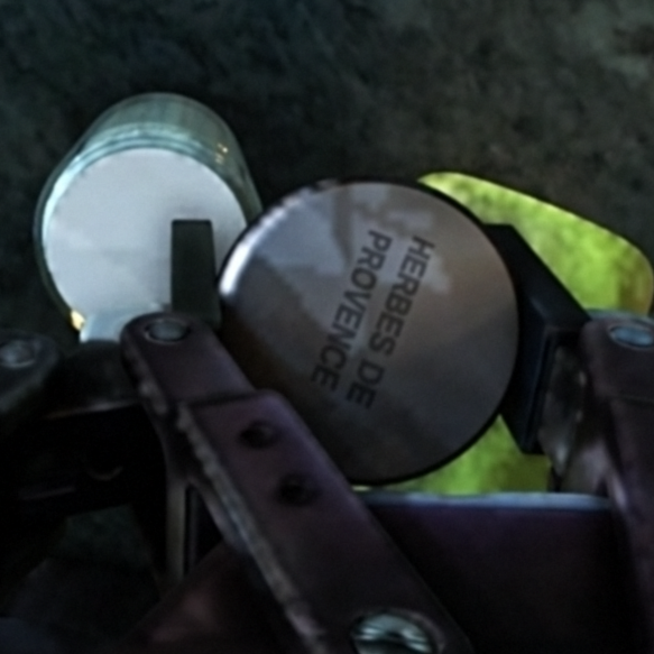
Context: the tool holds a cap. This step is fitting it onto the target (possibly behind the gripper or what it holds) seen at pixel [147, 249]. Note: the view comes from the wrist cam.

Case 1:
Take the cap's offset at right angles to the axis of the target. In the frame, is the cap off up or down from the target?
down

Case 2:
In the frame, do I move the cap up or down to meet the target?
up

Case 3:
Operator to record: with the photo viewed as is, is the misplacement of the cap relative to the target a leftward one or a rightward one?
Rightward

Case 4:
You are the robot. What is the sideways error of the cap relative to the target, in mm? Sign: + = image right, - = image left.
+32.8 mm

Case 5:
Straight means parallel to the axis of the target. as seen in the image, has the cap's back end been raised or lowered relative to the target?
it's been raised.

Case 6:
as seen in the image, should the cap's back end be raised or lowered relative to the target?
it should be lowered.

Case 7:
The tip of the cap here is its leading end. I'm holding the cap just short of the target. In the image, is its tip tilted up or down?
Down
